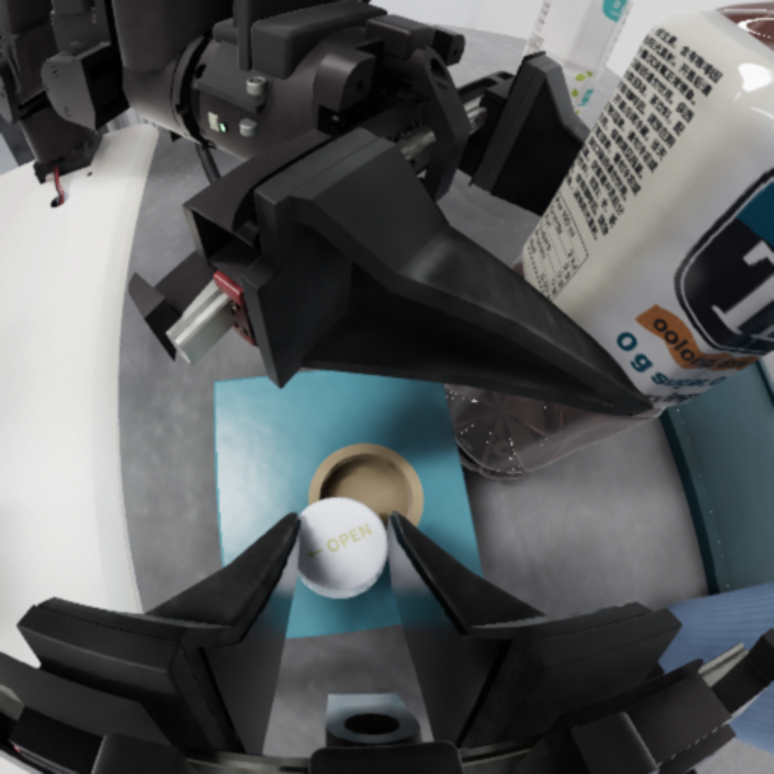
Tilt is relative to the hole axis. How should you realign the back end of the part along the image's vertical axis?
Tilt it down
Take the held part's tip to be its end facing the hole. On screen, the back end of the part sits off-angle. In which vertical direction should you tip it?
Down
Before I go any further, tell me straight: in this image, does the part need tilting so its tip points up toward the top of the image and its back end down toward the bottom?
Yes
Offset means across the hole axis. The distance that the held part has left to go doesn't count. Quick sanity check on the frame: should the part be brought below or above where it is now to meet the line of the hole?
Above
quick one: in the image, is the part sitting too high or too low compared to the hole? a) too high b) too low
b
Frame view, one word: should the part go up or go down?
up
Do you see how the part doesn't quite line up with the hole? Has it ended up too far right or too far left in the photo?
It's ended up too far left.
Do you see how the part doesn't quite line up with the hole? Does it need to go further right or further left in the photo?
It needs to go further right.
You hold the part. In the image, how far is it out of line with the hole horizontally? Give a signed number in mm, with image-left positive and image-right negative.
+9.5 mm
